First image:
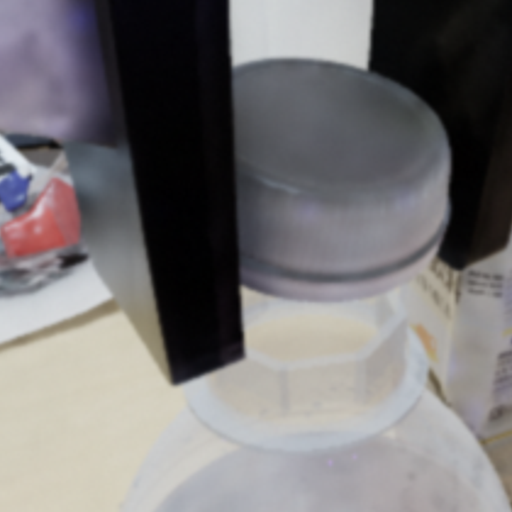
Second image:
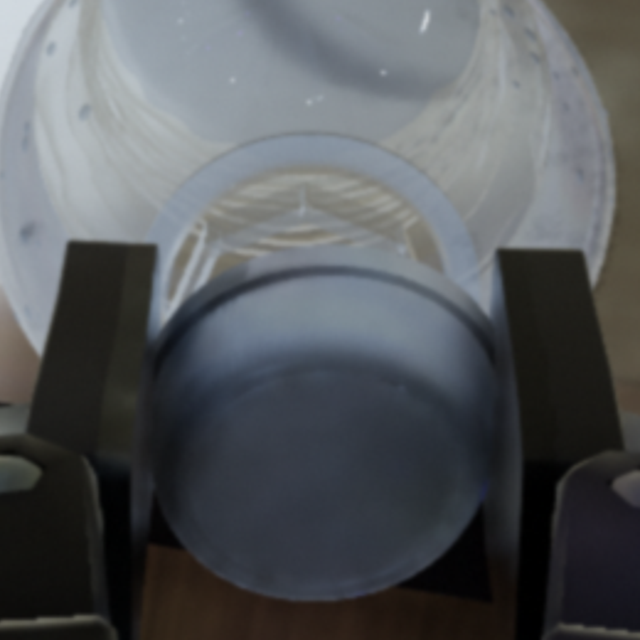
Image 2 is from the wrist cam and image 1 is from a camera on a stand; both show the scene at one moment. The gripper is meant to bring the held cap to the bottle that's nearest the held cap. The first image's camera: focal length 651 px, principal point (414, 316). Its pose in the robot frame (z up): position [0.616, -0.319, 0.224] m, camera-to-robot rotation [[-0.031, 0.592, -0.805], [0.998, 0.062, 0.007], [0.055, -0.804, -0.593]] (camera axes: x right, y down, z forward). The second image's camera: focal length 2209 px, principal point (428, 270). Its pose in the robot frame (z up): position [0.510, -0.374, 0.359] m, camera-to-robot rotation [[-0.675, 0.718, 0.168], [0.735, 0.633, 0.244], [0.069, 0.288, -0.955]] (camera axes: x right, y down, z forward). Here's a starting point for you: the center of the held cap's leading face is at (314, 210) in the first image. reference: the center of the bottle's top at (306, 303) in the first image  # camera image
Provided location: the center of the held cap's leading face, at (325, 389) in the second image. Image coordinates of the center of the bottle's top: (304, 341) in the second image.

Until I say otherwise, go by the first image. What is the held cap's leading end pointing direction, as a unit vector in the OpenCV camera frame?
[-0.21, 0.64, 0.74]

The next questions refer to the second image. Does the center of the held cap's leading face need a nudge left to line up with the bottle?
Yes

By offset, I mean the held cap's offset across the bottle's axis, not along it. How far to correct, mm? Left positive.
2 mm

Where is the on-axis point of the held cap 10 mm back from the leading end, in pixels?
(325, 464)

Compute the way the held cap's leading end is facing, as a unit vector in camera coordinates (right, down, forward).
[-0.04, -0.53, 0.84]

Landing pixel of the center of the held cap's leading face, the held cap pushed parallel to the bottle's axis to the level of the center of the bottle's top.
(322, 343)

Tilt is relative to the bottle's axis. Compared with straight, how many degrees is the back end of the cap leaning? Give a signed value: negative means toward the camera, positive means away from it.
+15°

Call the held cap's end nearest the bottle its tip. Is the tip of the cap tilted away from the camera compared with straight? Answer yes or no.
no

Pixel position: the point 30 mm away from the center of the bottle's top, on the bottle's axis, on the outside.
(311, 472)

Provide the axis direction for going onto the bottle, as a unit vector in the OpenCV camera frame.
[-0.07, -0.29, 0.96]

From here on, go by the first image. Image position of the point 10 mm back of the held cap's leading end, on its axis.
(323, 132)

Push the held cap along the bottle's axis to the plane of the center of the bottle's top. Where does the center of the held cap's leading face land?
(317, 299)

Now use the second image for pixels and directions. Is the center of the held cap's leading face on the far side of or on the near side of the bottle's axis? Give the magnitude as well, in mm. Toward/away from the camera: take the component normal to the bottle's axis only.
0 mm

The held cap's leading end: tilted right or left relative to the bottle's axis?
Right

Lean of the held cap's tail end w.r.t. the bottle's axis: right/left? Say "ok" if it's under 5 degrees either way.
ok

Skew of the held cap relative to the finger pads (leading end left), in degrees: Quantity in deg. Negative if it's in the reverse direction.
0

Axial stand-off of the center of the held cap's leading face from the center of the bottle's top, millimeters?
12 mm
